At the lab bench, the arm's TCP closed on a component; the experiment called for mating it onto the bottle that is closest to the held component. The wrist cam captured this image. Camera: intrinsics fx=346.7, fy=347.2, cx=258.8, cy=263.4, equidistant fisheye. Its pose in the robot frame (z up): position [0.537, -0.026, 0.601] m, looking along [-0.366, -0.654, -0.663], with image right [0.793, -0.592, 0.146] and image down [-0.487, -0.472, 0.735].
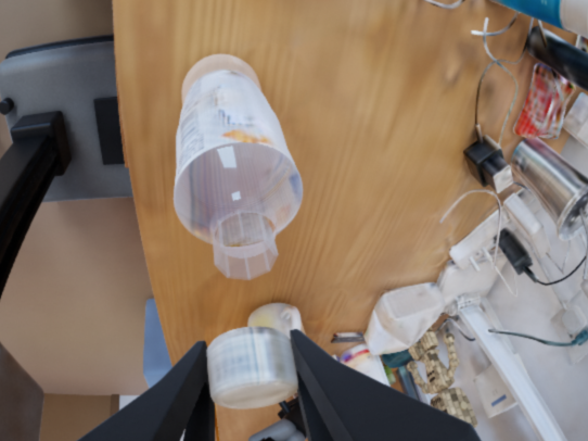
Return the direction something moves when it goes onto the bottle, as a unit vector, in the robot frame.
[0.00, 0.00, -1.00]
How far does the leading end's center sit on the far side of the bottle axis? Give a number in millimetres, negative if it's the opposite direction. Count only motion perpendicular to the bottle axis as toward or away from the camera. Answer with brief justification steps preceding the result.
Leading end at (248, 344), bottle at (246, 260)
Gap along the axis ≈ 29.4 mm
Pushed straight on, it lands at (238, 280)
Its miss has a component of 18.8 px to the far side
Scale that way ≈ 1.7 px/mm
Offset = 18.8 / 1.7 = 11.1 mm
Answer: +11.1
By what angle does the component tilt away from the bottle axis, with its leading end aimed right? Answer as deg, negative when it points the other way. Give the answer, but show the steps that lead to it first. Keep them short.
Leading end at (248, 344)
10 mm back along its center line: (251, 371)
If it were straight, that would be at (252, 370)
The difference has a component of 0.3 px left
At about 3.01 px/mm, that's 0.3 / 3.01 = 0.1 mm
Its rear end leans asin(0.1 / 10) = 1° that way, so its leading end points right
Answer: +1
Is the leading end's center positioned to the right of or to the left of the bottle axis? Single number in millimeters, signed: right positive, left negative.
-4.1
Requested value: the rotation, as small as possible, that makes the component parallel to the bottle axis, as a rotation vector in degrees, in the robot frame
[-1, 1, 0]
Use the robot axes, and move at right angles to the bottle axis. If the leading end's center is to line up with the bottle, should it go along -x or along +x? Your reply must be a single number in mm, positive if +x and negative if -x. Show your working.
Move right ≈ 4.1 mm, along [0.84, -0.55, 0.00]
Move to the far side ≈ -11.1 mm, along [-0.55, -0.84, 0.00]
x: 4.1 × 0.84 + -11.1 × -0.55 = 9.5 mm
Answer: +9.5
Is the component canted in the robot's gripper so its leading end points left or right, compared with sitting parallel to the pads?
Left
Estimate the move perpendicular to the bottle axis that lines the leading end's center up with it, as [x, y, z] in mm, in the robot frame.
[9.4, 7.0, 0.0]
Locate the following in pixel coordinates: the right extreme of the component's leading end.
(286, 339)
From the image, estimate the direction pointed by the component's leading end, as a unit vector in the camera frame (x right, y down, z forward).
[-0.14, -0.75, 0.64]
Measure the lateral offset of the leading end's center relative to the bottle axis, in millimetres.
11.8 mm
